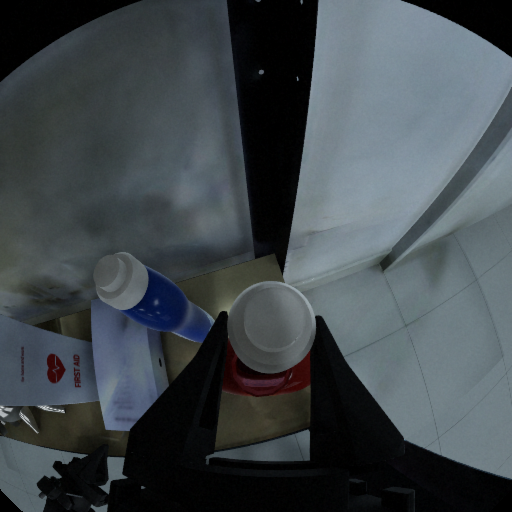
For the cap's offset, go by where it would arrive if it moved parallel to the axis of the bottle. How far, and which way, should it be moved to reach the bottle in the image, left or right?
6 mm left
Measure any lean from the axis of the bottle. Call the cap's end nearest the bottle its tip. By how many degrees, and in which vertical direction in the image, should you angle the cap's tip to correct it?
4° up
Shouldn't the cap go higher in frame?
No
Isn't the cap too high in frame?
Yes
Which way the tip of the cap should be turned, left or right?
It should be turned to the right.
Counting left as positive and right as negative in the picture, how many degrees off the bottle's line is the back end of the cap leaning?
-2°
